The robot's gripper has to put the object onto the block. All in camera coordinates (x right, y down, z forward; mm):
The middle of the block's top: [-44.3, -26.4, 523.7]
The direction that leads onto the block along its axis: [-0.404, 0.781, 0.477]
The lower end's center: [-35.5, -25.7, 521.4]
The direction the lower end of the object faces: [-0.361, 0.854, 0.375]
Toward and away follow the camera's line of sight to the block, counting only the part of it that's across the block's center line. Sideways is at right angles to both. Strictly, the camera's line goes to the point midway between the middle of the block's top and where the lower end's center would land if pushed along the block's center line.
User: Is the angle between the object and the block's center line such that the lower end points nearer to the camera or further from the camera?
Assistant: Nearer
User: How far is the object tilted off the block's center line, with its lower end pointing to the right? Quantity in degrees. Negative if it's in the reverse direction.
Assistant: 3
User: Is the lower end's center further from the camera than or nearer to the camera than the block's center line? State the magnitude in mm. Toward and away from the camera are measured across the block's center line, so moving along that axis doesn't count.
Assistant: Nearer, 1.2 mm
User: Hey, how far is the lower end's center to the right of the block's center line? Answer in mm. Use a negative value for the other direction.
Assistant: 8.0
